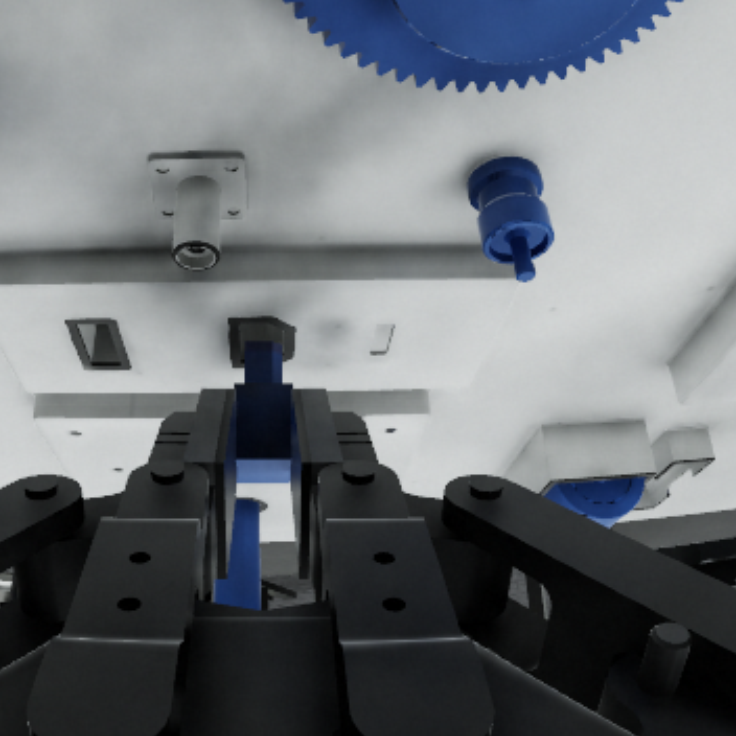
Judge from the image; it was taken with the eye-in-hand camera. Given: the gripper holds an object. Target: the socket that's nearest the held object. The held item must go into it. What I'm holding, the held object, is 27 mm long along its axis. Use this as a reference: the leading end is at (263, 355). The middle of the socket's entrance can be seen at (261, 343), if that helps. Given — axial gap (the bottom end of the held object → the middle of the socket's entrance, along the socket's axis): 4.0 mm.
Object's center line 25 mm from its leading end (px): (263, 465)
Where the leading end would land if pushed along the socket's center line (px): (263, 340)
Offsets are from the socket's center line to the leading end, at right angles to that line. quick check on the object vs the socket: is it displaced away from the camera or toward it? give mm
toward the camera, 1.6 mm
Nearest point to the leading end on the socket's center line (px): (262, 359)
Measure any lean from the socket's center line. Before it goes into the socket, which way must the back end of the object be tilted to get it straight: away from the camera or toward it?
The back end must be tilted 7° toward the camera.
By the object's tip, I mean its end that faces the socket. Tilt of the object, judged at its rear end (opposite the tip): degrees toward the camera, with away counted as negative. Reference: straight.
-7°
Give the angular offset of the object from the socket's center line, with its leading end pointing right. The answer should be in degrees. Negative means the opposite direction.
+1
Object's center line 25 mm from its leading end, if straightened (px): (265, 460)
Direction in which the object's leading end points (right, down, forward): [0.00, -0.90, 0.43]
